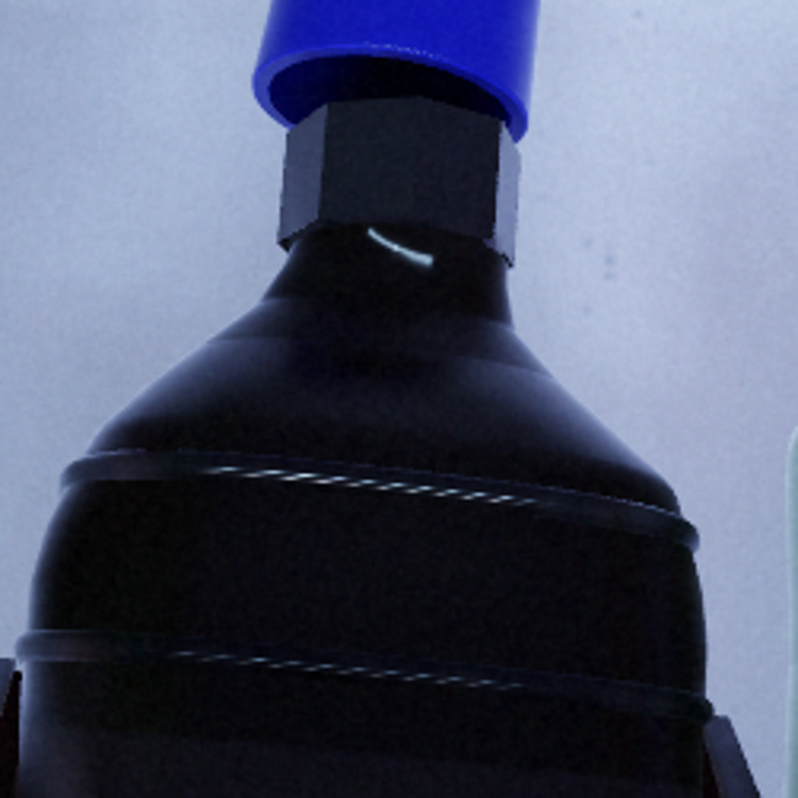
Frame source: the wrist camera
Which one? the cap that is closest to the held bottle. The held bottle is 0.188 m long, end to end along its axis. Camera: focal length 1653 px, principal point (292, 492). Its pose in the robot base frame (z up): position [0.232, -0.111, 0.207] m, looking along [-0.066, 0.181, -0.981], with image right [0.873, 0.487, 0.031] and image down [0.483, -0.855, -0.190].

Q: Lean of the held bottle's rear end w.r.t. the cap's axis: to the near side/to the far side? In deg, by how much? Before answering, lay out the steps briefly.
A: If it were straight, the held bottle would be seen about 68° from end-on
It's seen about 68° from end-on
Its rear end leans 68 - 68 = 0°
So: 0 degrees
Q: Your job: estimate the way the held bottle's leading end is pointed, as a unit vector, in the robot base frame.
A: [-0.41, 0.91, 0.02]
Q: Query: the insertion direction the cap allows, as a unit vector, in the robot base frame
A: [-0.34, 0.94, 0.03]
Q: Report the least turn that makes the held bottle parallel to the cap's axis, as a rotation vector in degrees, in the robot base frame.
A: [0, 0, -4]
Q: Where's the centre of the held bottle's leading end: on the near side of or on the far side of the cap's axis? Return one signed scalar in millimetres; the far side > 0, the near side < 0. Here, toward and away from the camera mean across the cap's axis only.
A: -0.4
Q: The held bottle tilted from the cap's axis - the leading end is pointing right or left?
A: Left
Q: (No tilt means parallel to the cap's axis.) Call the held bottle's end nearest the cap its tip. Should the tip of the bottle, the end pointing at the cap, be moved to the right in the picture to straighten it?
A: Yes
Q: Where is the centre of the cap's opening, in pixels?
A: (388, 110)
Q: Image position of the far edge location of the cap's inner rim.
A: (381, 156)
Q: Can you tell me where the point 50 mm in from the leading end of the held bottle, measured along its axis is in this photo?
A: (369, 570)
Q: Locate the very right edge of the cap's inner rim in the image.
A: (510, 130)
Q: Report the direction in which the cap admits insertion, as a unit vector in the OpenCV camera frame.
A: [0.17, -0.97, 0.17]
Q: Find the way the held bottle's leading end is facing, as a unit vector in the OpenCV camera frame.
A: [0.09, -0.98, 0.17]
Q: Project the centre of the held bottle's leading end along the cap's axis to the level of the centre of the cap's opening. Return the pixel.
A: (409, 112)
